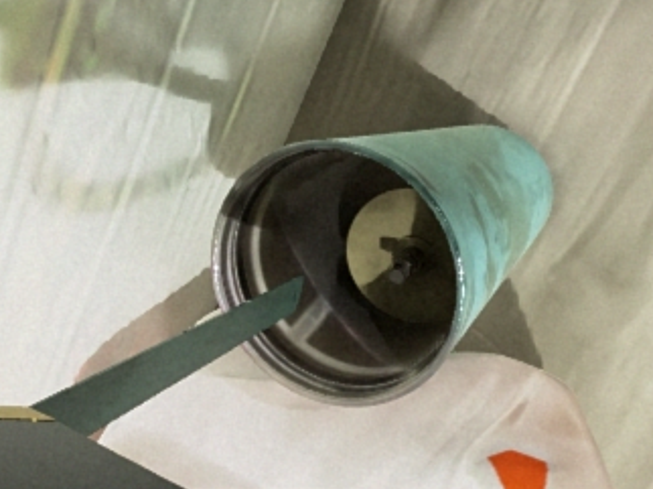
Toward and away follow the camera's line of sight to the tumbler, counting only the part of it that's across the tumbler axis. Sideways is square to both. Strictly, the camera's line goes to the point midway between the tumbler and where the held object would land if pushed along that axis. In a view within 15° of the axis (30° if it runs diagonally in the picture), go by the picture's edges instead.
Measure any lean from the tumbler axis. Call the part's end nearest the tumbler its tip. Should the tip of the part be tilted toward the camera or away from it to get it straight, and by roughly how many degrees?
Toward the camera, 13°
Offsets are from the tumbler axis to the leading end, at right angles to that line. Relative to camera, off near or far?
Far
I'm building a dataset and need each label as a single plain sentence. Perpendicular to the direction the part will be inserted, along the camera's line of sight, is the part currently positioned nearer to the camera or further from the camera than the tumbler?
It is positioned further from the camera.
